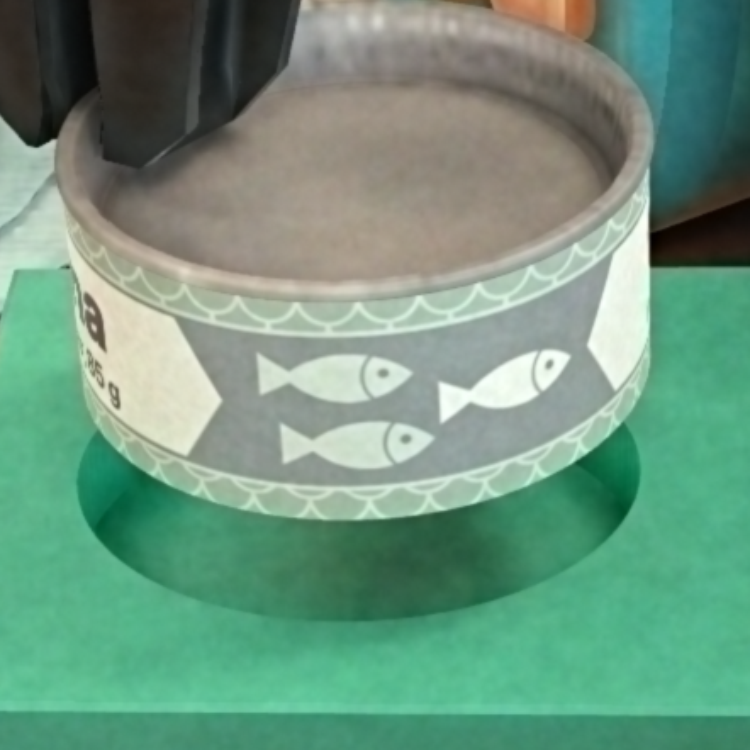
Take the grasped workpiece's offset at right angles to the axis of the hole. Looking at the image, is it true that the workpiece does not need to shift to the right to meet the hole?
Yes
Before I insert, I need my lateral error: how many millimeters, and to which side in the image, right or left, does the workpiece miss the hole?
1.3 mm, right
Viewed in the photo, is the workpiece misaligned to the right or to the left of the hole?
Right
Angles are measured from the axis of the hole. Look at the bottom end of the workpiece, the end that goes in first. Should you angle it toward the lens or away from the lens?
toward
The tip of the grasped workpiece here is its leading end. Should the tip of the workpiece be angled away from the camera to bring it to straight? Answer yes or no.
no
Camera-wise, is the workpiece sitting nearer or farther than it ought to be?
nearer
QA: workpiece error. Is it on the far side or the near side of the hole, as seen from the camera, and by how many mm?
Near side, 6.1 mm
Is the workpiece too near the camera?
Yes
